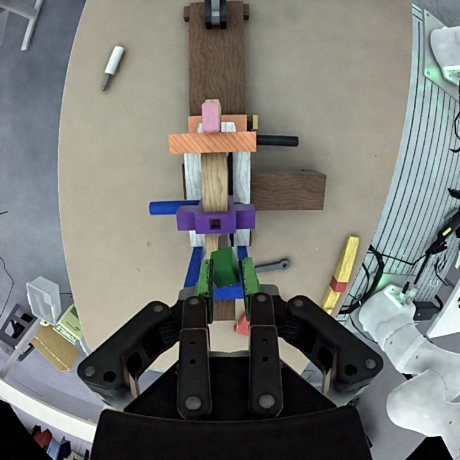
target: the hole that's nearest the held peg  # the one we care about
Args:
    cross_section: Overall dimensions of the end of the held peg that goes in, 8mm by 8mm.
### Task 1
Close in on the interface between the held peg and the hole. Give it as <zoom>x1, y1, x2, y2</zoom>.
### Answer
<zoom>160, 190, 260, 290</zoom>
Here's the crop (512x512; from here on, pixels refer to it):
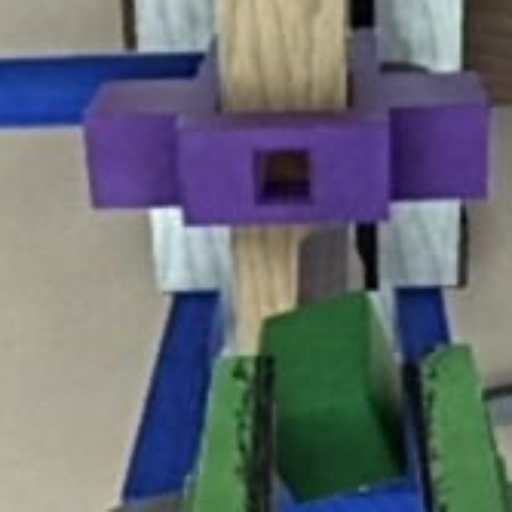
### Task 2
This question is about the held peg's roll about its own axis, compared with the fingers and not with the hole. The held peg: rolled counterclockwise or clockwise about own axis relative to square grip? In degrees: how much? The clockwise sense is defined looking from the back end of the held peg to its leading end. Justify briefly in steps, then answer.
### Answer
Across its leading end, its midline runs from (313, 243) to (348, 232)
Square in the fingers, that would run from (312, 238) to (349, 237)
So it's rolled about 19° counterclockwise
Answer: counterclockwise, 19 degrees
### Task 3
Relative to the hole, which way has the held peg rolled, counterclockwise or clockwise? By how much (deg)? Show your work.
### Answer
Across its leading end, its midline runs from (313, 243) to (348, 232)
Matched to the hole, that would run from (312, 238) to (349, 237)
So it's rolled about 19° counterclockwise
Answer: counterclockwise, 19 degrees
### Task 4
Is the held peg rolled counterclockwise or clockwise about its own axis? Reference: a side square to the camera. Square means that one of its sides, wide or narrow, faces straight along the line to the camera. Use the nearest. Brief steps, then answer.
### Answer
Across its leading end, its midline runs from (313, 243) to (348, 232)
Square to the camera, that would run from (312, 238) to (349, 238)
So it's rolled about 21° counterclockwise
Answer: counterclockwise
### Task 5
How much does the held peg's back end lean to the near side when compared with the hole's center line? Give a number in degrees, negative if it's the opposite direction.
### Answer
-7
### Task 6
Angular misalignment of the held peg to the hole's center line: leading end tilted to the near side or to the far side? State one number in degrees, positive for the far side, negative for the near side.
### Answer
-7
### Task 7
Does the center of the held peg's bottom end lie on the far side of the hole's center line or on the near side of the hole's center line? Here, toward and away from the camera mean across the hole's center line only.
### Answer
far side
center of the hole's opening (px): (283, 176)
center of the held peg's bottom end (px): (331, 238)
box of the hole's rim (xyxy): [255, 149, 312, 202]
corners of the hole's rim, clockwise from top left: (255, 151), (310, 149), (312, 201), (257, 202)
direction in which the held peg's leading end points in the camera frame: [-0.02, -0.50, 0.87]
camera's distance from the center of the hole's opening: 20.5 cm
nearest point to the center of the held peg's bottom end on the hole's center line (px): (279, 213)
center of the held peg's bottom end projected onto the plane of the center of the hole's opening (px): (331, 200)
